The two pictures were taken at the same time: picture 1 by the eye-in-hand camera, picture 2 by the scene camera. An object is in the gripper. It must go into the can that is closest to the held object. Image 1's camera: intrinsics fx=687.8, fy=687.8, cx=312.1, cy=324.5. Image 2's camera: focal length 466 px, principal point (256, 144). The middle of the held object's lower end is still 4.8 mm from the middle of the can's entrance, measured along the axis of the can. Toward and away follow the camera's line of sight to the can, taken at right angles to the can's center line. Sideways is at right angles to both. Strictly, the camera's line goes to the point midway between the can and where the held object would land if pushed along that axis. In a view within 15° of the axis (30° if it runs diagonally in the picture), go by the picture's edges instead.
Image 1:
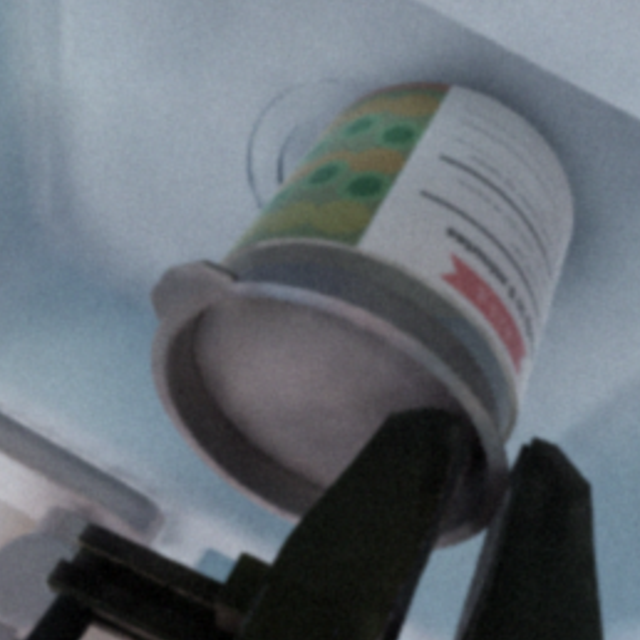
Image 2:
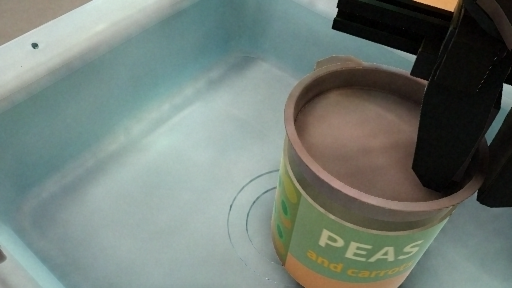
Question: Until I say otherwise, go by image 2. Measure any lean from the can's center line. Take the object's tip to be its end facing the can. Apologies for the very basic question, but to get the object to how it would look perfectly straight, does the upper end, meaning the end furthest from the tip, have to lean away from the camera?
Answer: No
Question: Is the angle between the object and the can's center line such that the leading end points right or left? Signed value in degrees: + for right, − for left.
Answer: -1
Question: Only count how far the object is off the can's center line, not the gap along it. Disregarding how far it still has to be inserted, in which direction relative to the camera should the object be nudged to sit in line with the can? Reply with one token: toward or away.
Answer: away
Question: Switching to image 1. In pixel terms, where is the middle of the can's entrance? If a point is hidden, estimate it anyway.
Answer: (347, 373)
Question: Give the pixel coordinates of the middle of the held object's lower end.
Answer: (337, 394)
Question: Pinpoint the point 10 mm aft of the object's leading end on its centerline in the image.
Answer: (316, 434)
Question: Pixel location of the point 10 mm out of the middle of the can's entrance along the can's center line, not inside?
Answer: (327, 413)
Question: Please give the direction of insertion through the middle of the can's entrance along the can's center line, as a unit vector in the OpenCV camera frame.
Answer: [0.41, -0.67, 0.62]
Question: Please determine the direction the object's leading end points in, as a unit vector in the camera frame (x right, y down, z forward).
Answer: [0.39, -0.63, 0.67]
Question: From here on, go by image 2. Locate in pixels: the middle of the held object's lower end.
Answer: (376, 147)
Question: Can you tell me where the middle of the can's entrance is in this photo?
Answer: (373, 154)
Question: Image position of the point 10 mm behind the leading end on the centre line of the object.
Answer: (385, 126)
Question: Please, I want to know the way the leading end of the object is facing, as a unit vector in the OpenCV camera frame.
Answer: [-0.10, 0.68, 0.73]
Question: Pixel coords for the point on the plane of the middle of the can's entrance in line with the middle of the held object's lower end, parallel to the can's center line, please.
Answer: (373, 156)
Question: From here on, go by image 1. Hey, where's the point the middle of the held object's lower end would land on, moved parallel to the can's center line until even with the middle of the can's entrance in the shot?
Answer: (347, 375)
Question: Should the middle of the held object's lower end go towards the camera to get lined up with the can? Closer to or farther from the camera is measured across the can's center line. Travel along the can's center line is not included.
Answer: Yes
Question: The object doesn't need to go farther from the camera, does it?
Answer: No, it doesn't.
